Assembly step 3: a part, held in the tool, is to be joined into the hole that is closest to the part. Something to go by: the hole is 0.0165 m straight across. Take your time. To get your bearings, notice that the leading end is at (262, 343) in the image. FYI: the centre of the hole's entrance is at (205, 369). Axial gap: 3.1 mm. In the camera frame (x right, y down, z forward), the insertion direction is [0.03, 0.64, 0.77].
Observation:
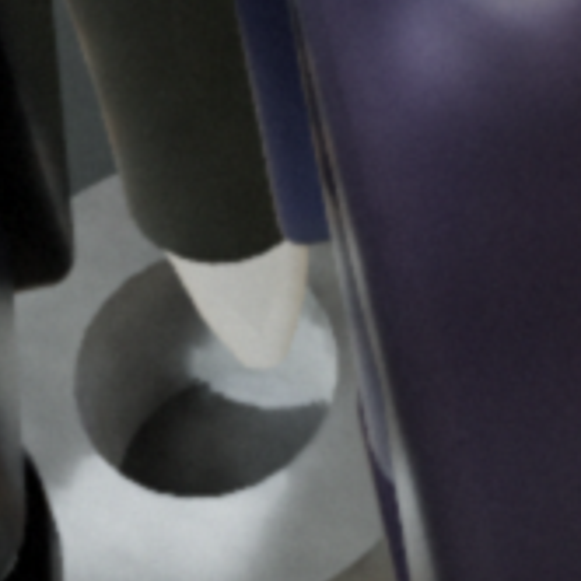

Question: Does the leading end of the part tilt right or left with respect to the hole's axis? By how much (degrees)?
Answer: 1 degree right
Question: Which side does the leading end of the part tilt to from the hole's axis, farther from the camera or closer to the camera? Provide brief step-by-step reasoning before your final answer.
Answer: If it were straight, the part would be seen about 26° from end-on
It's seen about 31° from end-on
Its rear end leans 31 - 26 = 5° farther from the camera, so its leading end points closer to the camera
Final answer: Closer
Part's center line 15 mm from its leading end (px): (232, 206)
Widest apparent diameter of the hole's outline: 269 px
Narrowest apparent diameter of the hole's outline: 244 px
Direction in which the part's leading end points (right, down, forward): [0.07, 0.71, 0.70]
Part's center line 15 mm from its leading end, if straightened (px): (240, 227)
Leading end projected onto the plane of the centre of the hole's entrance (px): (266, 364)
